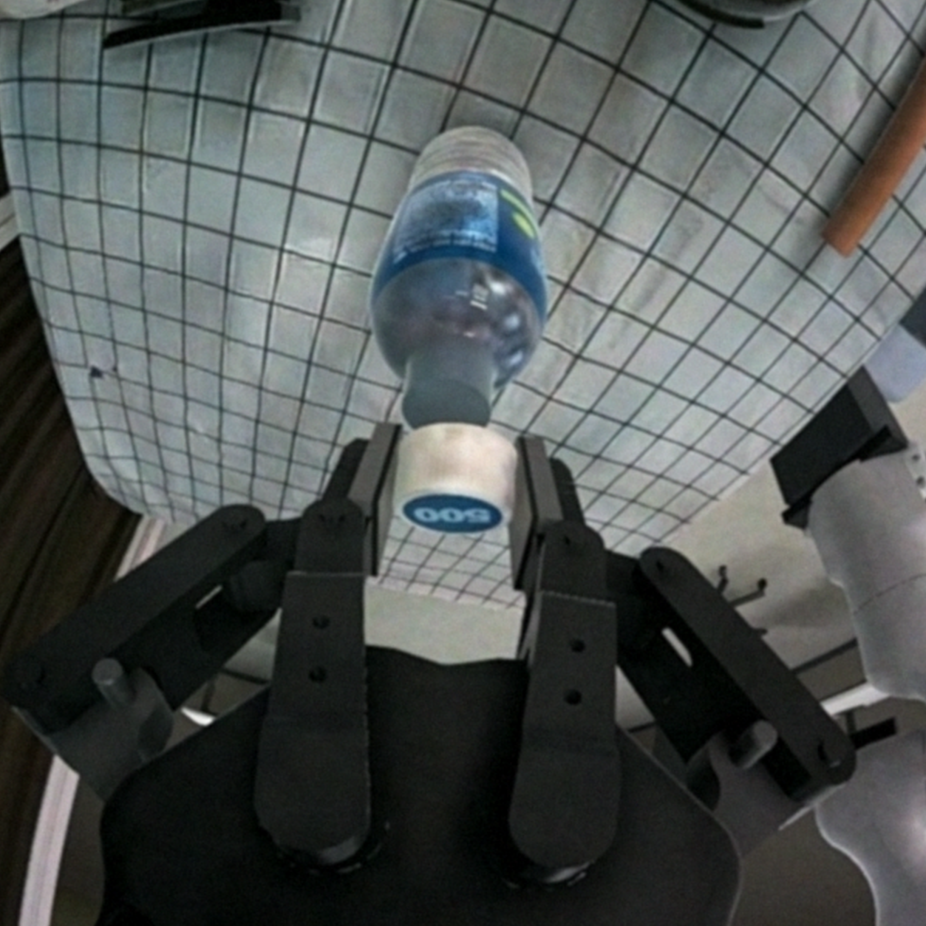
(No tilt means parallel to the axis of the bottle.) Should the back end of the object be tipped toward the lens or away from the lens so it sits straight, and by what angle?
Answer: Toward the lens, 10°
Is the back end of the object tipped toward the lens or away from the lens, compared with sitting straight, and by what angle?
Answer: Away from the lens, 10°
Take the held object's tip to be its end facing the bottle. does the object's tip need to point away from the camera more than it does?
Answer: yes
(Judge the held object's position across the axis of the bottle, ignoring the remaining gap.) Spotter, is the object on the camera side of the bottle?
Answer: No
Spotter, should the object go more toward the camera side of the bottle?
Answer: Yes
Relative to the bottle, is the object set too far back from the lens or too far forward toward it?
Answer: Too far back from the lens, 2.2 mm.
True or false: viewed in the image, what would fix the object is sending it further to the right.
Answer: False
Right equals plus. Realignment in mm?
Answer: -4.3 mm
